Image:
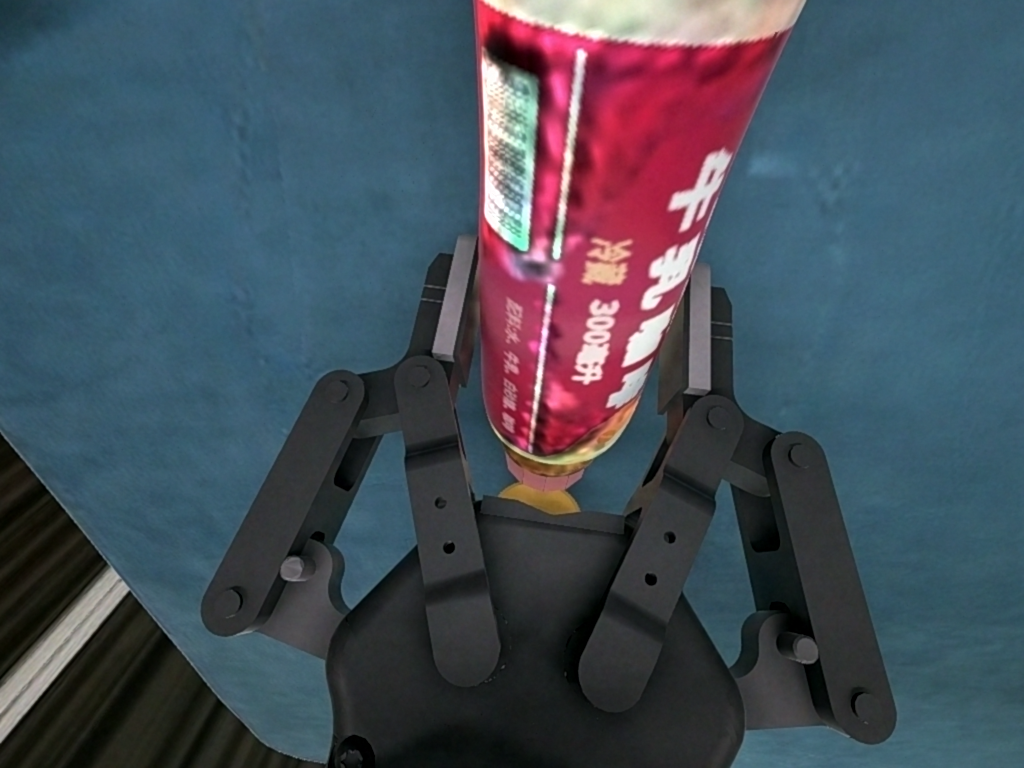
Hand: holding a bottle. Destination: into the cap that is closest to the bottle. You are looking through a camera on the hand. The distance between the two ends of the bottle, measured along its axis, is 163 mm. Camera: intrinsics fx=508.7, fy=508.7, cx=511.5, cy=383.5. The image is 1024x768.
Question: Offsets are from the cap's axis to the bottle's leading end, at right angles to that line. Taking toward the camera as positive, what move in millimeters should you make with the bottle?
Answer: 3.4 mm

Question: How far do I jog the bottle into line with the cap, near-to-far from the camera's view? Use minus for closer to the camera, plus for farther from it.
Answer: -3.4 mm

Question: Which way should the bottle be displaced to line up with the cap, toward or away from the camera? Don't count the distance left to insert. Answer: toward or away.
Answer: toward

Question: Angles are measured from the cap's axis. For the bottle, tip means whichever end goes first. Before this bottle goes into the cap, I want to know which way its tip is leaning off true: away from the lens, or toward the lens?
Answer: Away from the lens

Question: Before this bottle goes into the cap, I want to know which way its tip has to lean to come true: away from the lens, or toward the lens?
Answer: Toward the lens

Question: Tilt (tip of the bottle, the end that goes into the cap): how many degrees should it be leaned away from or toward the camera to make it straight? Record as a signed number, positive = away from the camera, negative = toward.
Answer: -15°
